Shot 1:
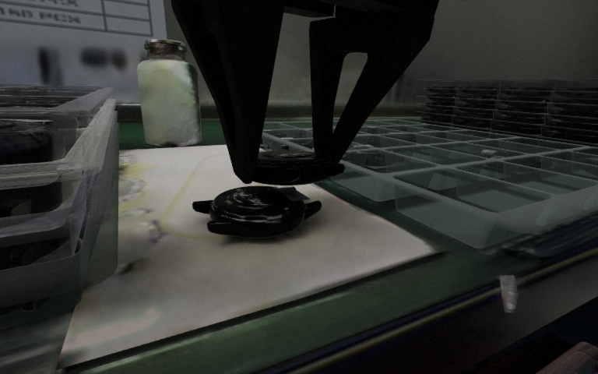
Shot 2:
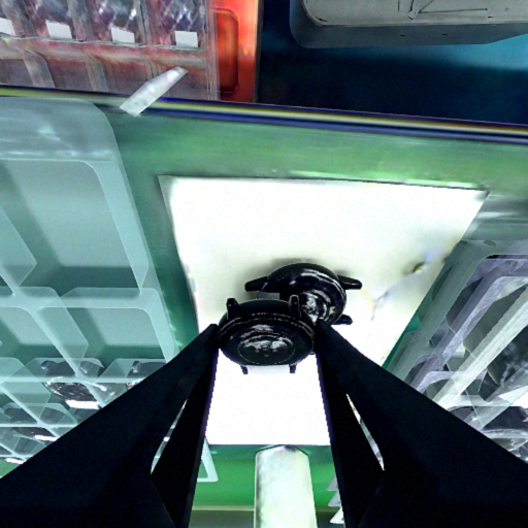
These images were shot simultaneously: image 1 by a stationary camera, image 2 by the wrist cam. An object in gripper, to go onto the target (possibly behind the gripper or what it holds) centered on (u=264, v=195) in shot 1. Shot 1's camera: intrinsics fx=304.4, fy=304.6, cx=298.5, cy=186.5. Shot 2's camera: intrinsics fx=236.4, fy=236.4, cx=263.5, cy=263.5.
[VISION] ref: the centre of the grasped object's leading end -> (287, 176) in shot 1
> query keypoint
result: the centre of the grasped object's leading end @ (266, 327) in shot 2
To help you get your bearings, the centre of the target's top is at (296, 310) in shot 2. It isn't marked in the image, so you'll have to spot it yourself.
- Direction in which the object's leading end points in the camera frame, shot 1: [0.00, 0.97, 0.23]
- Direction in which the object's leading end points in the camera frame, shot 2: [0.01, -0.63, 0.77]

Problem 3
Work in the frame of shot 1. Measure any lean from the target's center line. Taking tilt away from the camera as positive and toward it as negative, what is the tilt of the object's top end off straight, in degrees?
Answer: +5°
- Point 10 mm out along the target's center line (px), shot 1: (264, 175)

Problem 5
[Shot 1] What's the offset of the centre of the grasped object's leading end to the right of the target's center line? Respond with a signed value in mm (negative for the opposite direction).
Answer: 11.1

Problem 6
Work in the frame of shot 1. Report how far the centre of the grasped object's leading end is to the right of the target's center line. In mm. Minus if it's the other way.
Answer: 11.1
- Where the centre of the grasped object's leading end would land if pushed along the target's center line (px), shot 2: (266, 317)

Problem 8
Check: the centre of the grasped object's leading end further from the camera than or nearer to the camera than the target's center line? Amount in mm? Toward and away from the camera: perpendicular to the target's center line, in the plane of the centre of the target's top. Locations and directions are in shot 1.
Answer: 11.0 mm further

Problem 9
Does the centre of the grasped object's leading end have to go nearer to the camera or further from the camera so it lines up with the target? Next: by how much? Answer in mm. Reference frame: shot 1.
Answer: 11.0 mm nearer
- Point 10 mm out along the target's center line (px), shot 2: (299, 326)

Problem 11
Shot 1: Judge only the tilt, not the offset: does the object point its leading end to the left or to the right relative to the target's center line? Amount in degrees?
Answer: 1° right
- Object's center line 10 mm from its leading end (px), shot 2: (266, 346)
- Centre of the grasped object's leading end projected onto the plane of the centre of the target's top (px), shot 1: (287, 188)
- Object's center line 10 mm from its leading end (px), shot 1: (287, 157)

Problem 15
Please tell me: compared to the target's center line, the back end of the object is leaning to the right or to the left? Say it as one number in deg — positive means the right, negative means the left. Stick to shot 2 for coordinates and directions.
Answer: -1

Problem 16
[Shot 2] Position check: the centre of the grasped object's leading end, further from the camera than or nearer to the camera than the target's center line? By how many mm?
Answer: 3.4 mm further
